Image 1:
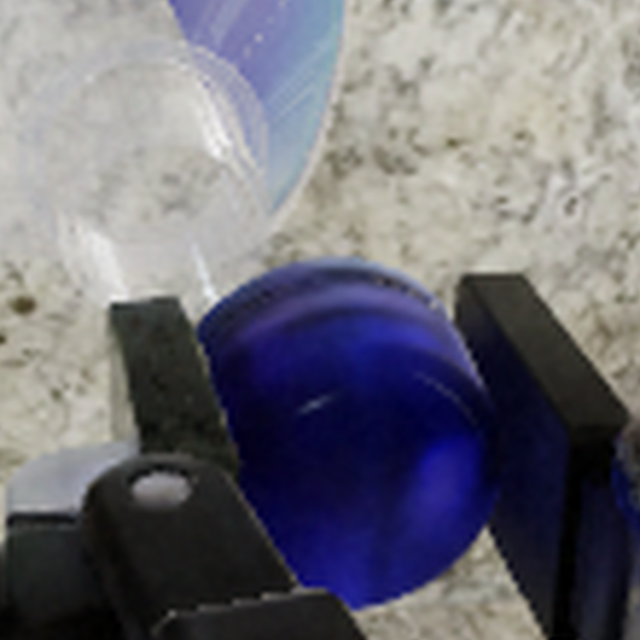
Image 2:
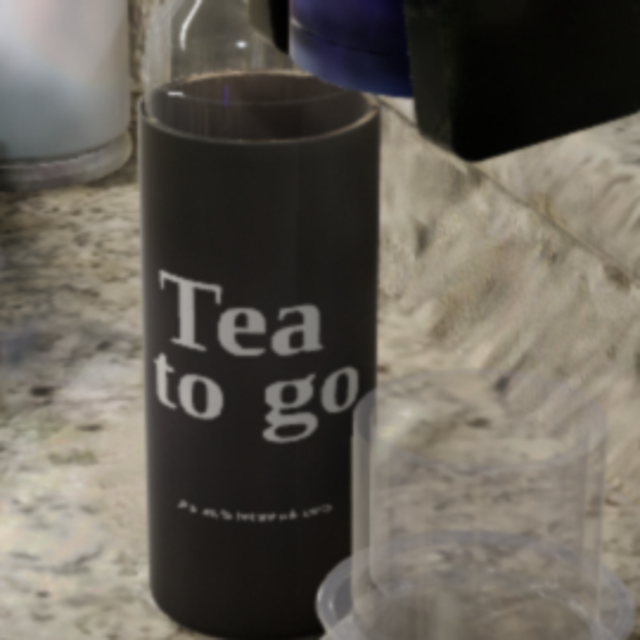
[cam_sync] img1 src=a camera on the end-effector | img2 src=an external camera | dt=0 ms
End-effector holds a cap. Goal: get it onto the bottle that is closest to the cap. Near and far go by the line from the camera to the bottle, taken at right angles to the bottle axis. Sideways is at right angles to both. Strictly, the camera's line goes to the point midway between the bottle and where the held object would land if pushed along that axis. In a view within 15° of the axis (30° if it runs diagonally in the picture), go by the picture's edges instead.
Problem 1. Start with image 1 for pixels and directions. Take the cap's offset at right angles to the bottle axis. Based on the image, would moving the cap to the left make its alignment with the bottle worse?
No
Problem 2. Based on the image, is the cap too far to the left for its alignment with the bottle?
No
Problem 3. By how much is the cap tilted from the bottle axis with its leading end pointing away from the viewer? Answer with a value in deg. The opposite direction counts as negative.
0
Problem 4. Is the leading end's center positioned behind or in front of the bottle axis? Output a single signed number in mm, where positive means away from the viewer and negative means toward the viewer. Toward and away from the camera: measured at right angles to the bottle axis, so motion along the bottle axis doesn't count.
4
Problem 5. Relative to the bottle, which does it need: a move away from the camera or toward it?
toward
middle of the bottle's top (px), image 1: (166, 230)
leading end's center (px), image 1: (318, 389)
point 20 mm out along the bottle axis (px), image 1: (192, 316)
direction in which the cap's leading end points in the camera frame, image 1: [-0.05, -0.46, 0.89]
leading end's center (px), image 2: (446, 51)
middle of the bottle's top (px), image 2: (480, 417)
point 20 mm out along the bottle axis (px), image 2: (487, 227)
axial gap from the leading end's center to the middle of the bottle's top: 34 mm
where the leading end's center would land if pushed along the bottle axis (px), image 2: (437, 377)
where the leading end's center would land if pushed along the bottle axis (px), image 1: (256, 232)
